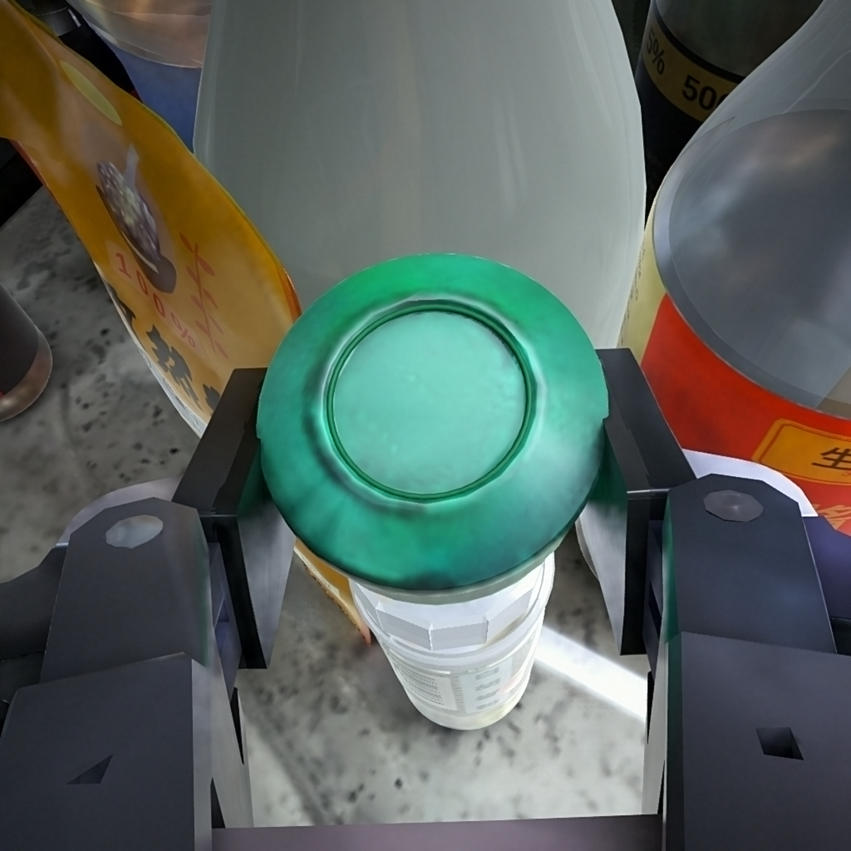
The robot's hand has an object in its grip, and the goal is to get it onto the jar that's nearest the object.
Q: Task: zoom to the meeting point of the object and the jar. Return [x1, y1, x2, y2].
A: [250, 250, 750, 750]
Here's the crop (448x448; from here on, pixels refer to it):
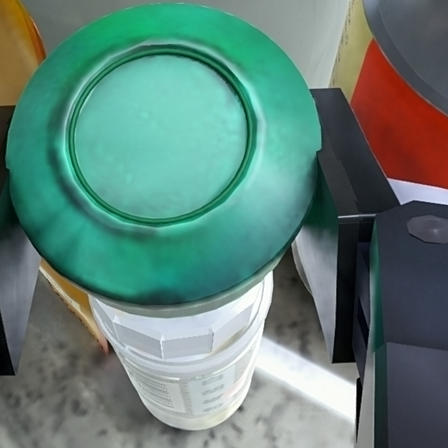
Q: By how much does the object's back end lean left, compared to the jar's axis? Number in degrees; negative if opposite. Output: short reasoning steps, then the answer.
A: Leading end at (170, 180)
10 mm back along its center line: (168, 156)
If it were straight, that would be at (168, 148)
The difference has a component of 0.2 px right
At about 7.35 px/mm, that's 0.2 / 7.35 = 0.0 mm
Its back end leans asin(0.0 / 10) = 0° that way
So: 0
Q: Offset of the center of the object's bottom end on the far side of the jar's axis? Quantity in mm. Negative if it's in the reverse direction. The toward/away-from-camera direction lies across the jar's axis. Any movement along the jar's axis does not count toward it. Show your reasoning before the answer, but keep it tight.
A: Leading end at (170, 180), jar at (173, 244)
Gap along the axis ≈ 31.6 mm
Pushed straight on, it lands at (175, 253)
Its miss has a component of 9.3 px towards the camera
Scale that way ≈ 5.06 px/mm
Offset = 9.3 / 5.06 = 1.8 mm
So: -1.8
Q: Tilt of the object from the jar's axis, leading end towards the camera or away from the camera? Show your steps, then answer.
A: If it were straight, the object would be seen about 26° from end-on
It's seen about 19° from end-on
Its back end leans 26 - 19 = 7° towards the camera, so its leading end points away from the camera
So: away
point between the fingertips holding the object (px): (165, 151)
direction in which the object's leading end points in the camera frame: [0.04, 0.35, 0.94]
